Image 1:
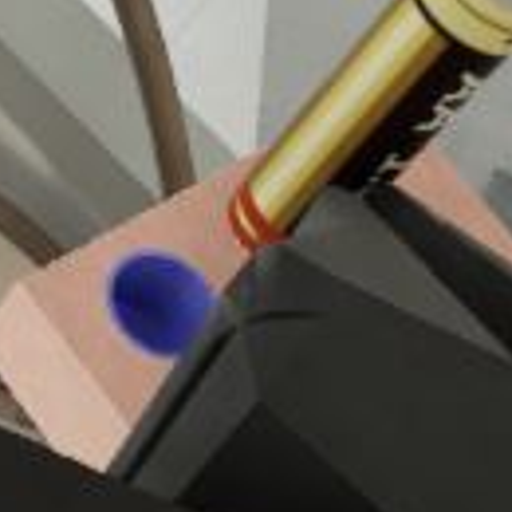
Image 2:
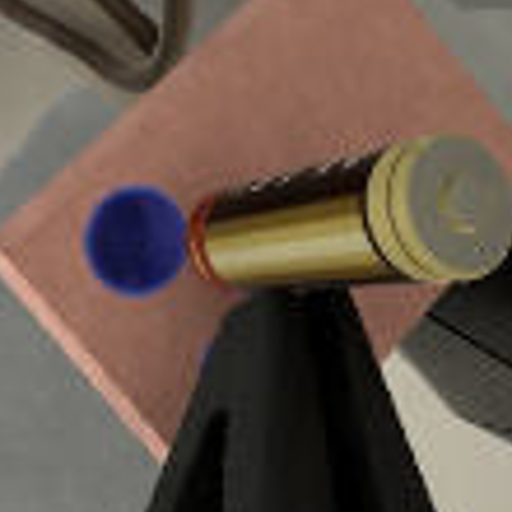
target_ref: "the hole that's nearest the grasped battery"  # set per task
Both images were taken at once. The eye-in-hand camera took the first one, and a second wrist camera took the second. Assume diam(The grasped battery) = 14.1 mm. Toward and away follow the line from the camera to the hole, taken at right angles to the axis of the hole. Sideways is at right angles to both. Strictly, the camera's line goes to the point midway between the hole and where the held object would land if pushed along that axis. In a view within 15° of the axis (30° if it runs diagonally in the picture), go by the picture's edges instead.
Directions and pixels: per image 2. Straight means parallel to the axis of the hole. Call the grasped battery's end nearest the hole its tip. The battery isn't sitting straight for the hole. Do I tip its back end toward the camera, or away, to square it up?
Toward
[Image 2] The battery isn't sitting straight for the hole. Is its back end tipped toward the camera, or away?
Away
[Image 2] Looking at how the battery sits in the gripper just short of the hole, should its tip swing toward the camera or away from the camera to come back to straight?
Its tip should swing 2° away from the camera.
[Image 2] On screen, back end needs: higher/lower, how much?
Lower, 7°
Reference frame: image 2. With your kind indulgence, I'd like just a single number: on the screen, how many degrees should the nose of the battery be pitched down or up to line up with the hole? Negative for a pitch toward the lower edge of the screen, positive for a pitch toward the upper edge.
+7°
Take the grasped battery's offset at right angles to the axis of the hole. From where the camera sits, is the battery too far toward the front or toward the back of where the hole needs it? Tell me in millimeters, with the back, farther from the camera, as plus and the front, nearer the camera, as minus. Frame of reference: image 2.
+6 mm
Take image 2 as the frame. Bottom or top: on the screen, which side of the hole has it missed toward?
top
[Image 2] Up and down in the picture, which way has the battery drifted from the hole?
Up
